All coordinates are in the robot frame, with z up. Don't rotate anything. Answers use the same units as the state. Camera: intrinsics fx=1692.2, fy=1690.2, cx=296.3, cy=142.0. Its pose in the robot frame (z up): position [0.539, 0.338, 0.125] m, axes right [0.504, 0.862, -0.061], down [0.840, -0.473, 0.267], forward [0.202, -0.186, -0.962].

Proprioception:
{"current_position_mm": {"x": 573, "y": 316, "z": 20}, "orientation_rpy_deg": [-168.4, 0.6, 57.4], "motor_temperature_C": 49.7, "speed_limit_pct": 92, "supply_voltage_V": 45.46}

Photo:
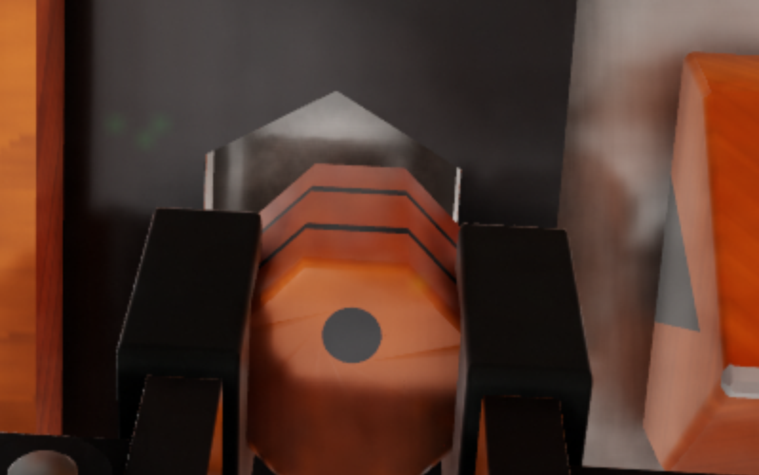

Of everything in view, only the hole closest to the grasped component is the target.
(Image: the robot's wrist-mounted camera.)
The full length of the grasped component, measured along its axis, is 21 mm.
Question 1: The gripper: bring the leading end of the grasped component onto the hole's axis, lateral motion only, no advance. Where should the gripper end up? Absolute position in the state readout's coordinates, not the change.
{"x": 570, "y": 315, "z": 20}
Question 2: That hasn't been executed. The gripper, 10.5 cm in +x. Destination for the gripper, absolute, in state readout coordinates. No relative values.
{"x": 678, "y": 316, "z": 20}
